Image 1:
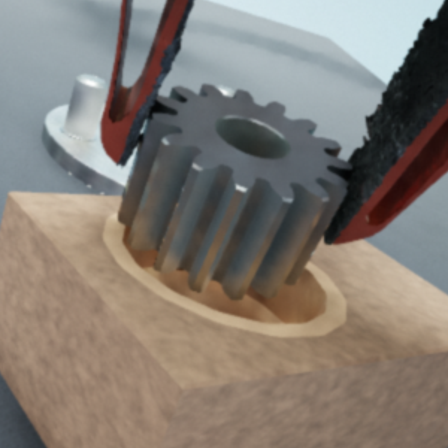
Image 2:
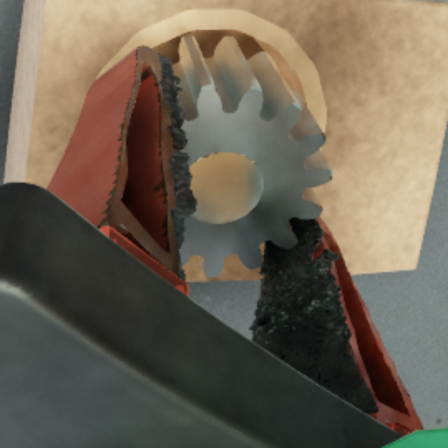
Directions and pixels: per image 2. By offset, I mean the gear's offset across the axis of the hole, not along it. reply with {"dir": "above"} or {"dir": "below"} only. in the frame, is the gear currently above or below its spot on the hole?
{"dir": "above"}

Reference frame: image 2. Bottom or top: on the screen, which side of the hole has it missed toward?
top

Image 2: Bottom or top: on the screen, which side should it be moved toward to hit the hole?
bottom

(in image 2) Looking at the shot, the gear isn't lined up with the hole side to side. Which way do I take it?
Right

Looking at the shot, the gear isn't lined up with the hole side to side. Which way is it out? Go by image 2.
Left

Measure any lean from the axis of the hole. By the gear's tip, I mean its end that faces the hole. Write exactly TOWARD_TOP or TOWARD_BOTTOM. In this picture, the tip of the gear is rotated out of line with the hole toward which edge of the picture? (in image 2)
TOWARD_TOP

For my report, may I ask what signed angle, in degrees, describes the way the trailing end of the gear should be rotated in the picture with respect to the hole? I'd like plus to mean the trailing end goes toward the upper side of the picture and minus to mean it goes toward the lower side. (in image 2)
+8.7°

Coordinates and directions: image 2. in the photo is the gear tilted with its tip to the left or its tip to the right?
right

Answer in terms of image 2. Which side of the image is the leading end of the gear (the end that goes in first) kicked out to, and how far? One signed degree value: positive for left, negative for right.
-8.7°
